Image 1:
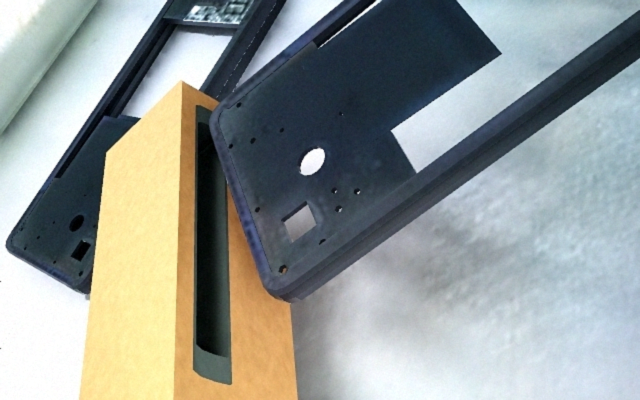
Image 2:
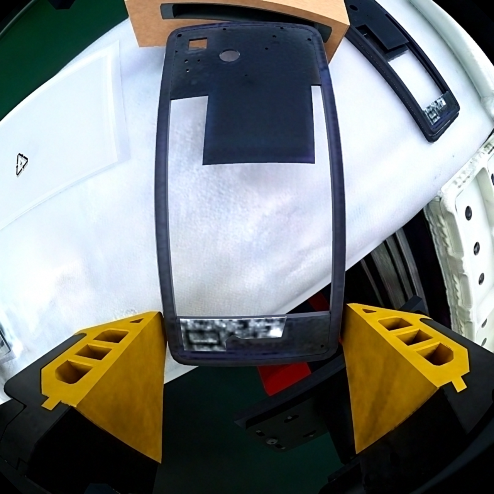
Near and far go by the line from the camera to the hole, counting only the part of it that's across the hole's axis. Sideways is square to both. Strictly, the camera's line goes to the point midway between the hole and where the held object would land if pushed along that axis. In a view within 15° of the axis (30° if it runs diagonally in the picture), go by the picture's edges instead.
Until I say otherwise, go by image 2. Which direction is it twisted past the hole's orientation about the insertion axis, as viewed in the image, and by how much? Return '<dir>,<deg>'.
counterclockwise,4

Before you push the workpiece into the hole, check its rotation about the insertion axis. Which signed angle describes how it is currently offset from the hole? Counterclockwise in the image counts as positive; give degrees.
+4°

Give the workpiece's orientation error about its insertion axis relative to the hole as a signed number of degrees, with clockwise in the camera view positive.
-4°

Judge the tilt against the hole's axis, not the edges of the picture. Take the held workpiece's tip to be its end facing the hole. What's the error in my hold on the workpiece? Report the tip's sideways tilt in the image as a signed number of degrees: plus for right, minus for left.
-16°

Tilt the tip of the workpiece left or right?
Right

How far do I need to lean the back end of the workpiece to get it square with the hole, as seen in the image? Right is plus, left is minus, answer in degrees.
-16°

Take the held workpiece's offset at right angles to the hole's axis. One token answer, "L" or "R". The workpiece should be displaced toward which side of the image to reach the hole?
L

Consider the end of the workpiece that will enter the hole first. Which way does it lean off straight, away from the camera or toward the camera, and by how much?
Toward the camera, 7°

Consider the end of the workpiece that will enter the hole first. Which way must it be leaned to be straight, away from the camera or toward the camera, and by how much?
Away from the camera, 7°

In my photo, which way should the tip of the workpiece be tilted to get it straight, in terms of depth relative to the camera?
Away from the camera

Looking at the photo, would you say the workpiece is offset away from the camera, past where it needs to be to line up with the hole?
Yes

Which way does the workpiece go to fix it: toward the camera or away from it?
Toward the camera, 0.7 mm.
